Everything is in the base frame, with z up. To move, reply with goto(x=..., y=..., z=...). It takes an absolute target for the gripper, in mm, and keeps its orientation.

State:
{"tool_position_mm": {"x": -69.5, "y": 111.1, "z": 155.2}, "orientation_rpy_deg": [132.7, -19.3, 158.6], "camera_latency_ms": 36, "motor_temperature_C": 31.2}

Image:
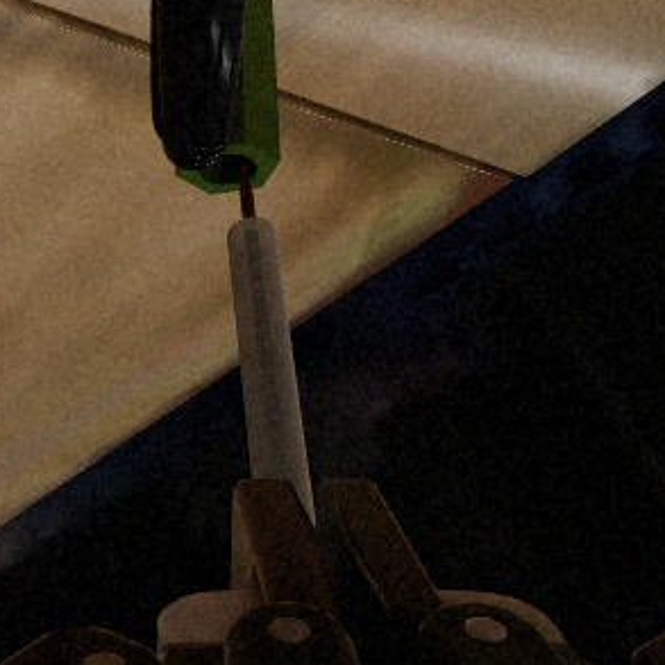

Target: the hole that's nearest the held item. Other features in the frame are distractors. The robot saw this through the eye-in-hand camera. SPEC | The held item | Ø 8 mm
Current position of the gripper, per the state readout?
{"x": -69.5, "y": 111.1, "z": 155.2}
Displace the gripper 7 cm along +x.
goto(x=0.5, y=111.1, z=155.2)
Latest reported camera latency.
36 ms
